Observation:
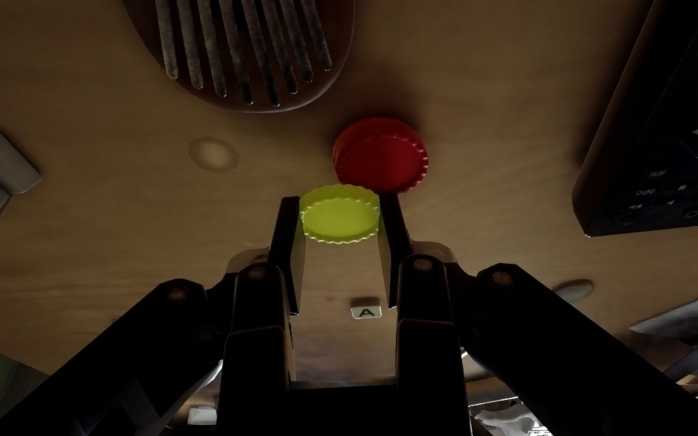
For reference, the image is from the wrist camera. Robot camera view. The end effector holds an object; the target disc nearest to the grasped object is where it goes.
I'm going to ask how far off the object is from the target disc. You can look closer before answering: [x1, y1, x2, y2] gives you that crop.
[210, 80, 500, 370]
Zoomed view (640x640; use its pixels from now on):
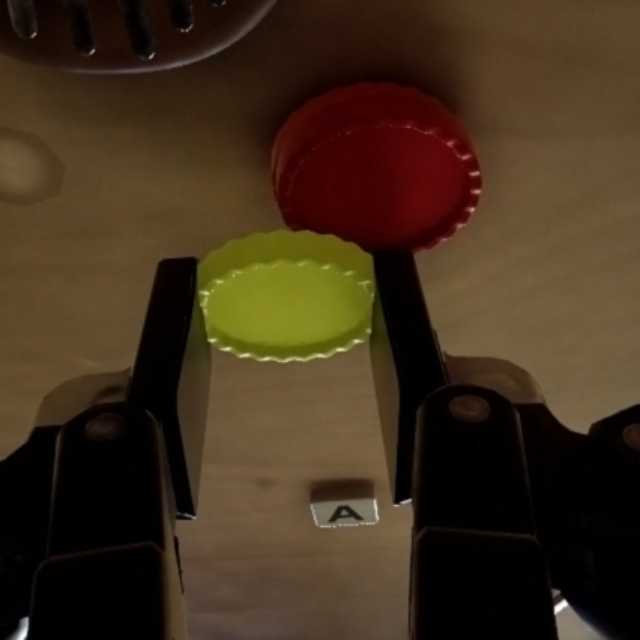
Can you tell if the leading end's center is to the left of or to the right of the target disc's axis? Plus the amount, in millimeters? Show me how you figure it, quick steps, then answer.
Leading end at (287, 285), target disc at (379, 197)
Gap along the axis ≈ 5.0 mm
Pushed straight on, it lands at (287, 262)
Its miss has a component of 95.1 px to the left
Scale that way ≈ 6.16 px/mm
Offset = 95.1 / 6.16 = 15.4 mm
Final answer: left, 15.4 mm
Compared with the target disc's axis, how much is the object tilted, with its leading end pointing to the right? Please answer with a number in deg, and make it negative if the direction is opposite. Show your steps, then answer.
Leading end at (287, 285)
10 mm back along its center line: (288, 338)
If it were straight, that would be at (287, 334)
The difference has a component of 0.6 px to the right
At about 6.28 px/mm, that's 0.6 / 6.28 = 0.1 mm
Its back end leans asin(0.1 / 10) = 1° that way, so its leading end points to the left
Final answer: -1
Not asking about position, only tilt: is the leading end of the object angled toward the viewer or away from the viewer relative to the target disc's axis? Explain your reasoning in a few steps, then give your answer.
If it were straight, the object would be seen about 51° from end-on
It's seen about 57° from end-on
Its back end leans 57 - 51 = 6° away from the viewer, so its leading end points toward the viewer
Final answer: toward
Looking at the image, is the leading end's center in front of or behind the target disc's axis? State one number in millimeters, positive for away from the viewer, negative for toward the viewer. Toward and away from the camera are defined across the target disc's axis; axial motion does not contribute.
14.3
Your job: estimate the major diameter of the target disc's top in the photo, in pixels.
207 px
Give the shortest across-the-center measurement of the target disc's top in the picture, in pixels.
145 px
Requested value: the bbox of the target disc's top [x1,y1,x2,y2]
[277, 118, 482, 263]
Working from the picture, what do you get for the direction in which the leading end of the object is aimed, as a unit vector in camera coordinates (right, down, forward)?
[-0.04, -0.85, 0.52]
